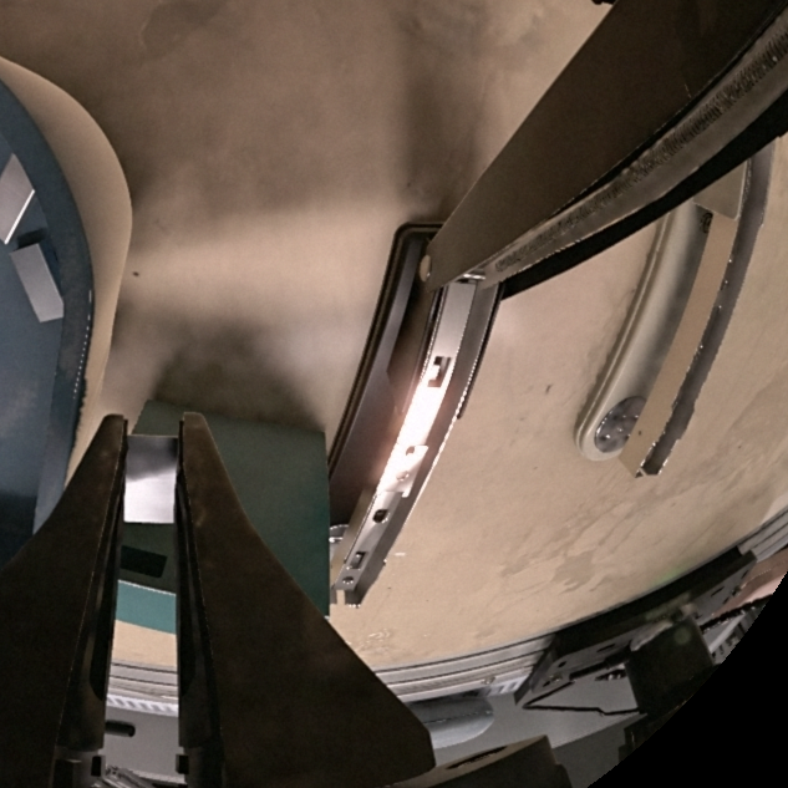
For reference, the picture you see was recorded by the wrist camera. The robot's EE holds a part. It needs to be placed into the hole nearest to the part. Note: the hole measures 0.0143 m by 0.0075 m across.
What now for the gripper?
Tilt the part's tail end 3.5° to the right and 5.0° nearer to the camera, pivoting on its leading end. Twist it 13.4° clockwise, as seen from its tail end. Move the part 2 mm to the left and 4 mm nearer to the camera. Then push it straight in.
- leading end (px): [150, 513]
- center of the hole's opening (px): [136, 560]
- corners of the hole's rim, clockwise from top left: [114, 542], [167, 556], [160, 578], [105, 563]
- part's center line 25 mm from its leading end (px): [154, 433]
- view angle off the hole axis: 32.8°
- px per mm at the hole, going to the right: 4.0
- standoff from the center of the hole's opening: 17 mm
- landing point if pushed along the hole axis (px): [145, 550]
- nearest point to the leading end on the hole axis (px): [141, 523]
